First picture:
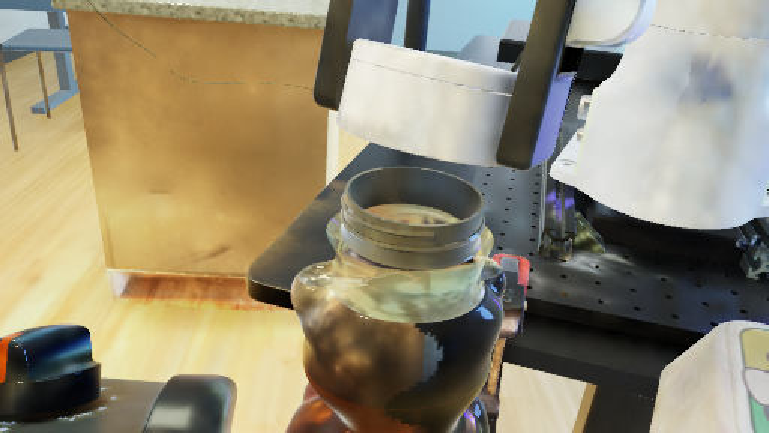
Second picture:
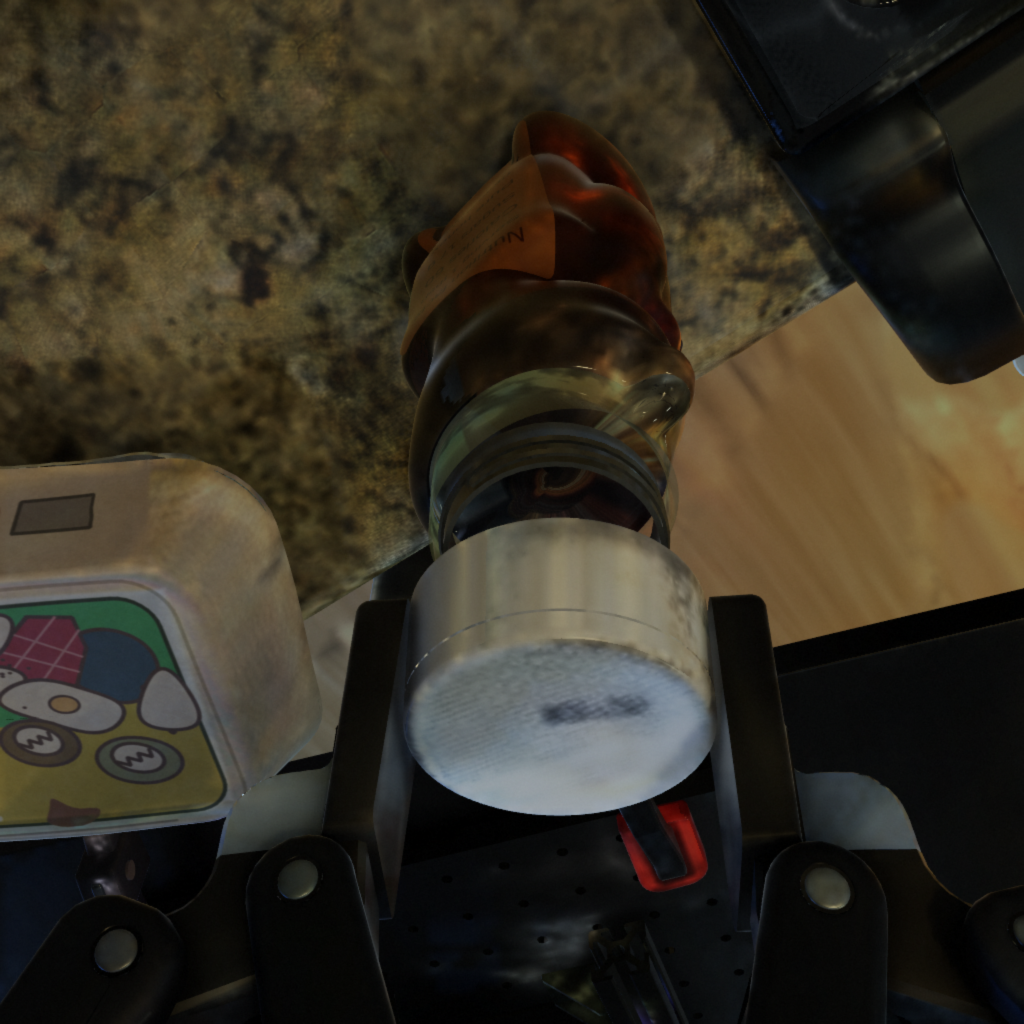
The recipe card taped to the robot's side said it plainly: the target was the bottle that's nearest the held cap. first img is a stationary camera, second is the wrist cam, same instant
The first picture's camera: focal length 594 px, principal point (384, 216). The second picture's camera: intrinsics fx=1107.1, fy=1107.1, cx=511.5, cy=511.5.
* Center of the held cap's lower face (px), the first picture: (424, 141)
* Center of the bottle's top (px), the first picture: (414, 193)
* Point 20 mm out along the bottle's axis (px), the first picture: (423, 111)
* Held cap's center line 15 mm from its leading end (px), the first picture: (439, 75)
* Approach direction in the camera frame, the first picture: [-0.08, 0.89, 0.45]
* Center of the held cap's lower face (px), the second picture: (557, 620)
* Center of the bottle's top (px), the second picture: (554, 559)
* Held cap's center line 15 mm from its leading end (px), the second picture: (559, 711)
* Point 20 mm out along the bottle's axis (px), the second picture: (559, 645)
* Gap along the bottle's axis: 12.7 mm
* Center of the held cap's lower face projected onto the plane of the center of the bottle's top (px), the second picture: (554, 568)
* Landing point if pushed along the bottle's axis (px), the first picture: (418, 191)
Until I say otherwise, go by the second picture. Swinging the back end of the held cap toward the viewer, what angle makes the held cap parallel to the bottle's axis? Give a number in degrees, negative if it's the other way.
12
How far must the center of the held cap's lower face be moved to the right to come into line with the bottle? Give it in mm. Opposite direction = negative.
0.1
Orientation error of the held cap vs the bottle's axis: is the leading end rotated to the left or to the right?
Right
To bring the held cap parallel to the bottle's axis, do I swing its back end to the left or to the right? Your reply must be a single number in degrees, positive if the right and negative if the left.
2
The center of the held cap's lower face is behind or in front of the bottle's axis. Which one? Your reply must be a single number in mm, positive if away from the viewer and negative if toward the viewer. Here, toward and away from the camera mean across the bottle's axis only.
1.6
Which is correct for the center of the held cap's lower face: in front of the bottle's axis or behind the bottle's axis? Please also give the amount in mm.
Behind, 1.6 mm
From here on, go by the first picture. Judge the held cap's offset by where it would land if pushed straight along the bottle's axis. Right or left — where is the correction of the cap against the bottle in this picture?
Left
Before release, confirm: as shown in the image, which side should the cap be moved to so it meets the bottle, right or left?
Left
